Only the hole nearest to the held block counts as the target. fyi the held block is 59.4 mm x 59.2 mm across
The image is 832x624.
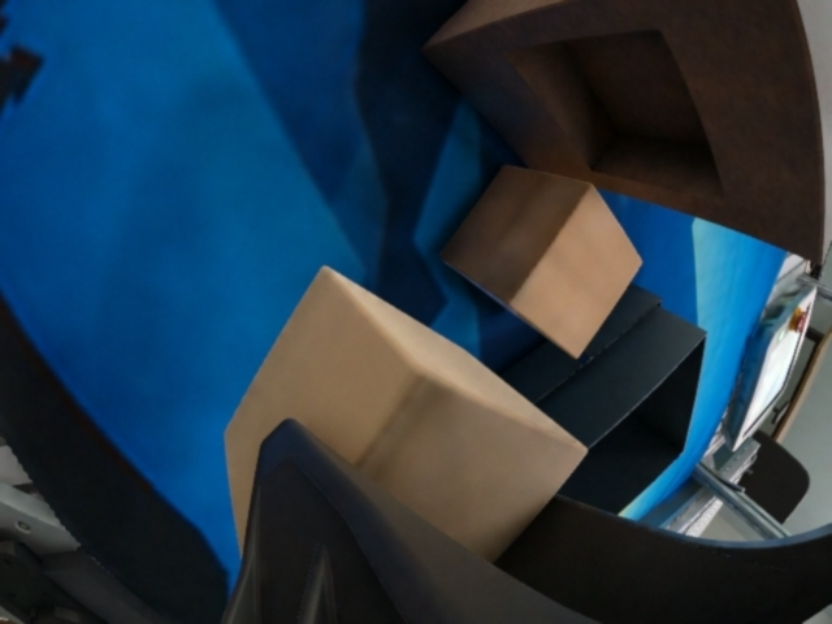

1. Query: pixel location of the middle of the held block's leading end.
[453, 355]
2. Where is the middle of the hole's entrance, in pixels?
[617, 119]
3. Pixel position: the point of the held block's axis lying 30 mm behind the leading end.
[385, 450]
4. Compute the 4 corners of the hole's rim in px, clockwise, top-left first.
[501, 52], [660, 29], [728, 207], [591, 171]
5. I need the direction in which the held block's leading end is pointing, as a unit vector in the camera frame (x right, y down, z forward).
[0.56, -0.83, -0.06]
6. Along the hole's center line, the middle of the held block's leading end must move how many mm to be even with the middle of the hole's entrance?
87.6 mm
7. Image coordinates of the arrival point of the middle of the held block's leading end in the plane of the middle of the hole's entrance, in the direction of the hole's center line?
[641, 98]
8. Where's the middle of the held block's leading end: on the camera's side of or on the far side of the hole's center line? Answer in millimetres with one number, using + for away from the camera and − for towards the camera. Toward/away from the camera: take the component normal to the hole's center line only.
-16.8
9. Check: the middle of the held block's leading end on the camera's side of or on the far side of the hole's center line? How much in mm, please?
camera's side, 16.8 mm
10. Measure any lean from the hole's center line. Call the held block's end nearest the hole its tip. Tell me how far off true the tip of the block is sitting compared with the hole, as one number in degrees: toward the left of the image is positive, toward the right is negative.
3.6°
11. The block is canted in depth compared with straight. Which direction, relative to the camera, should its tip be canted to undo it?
Toward the camera
